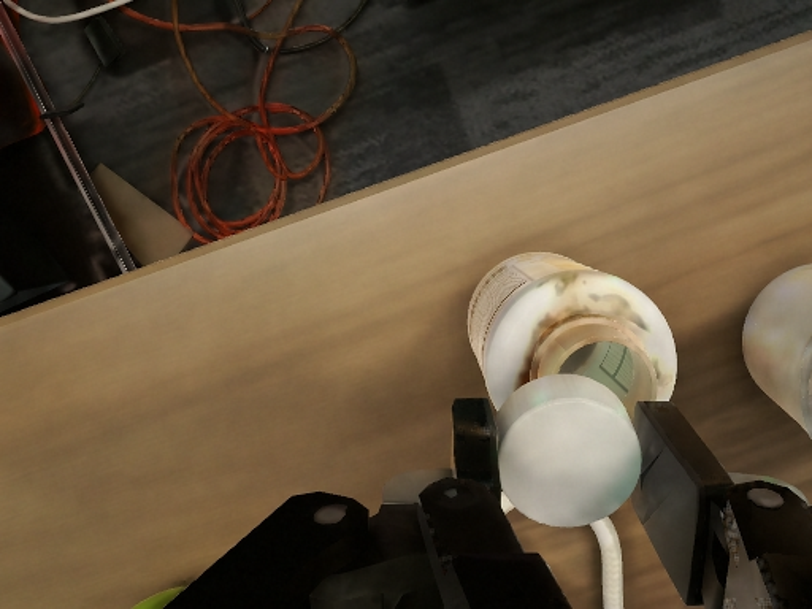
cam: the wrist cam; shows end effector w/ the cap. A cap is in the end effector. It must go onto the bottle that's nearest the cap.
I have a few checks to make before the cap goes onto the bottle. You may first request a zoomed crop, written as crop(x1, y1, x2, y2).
crop(370, 300, 670, 600)
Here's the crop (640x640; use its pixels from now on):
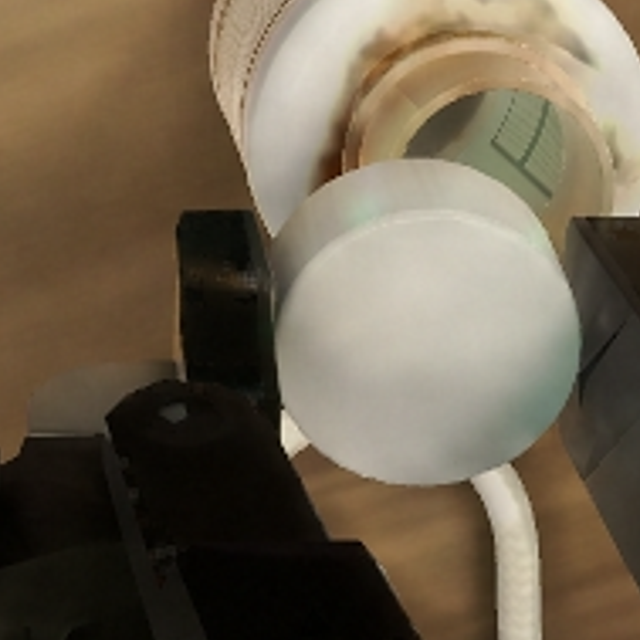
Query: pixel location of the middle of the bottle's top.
(499,191)
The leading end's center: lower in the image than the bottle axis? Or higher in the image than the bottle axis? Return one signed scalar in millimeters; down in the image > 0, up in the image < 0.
8.9
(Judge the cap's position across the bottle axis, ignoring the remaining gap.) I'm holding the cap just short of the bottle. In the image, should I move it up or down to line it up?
up
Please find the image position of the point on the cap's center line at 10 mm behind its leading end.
(424,347)
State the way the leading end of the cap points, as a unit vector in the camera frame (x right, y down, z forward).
[0.03, -0.30, 0.95]
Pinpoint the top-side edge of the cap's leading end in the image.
(415,155)
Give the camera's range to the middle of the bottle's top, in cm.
17.4 cm
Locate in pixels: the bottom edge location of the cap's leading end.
(400,427)
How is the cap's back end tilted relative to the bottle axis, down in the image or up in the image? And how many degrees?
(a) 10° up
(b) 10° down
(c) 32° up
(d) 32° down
b
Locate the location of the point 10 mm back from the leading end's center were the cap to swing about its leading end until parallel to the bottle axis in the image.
(426,328)
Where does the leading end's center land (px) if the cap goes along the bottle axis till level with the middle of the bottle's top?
(402,285)
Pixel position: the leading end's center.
(407,295)
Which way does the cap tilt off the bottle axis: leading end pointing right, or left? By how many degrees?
1° right
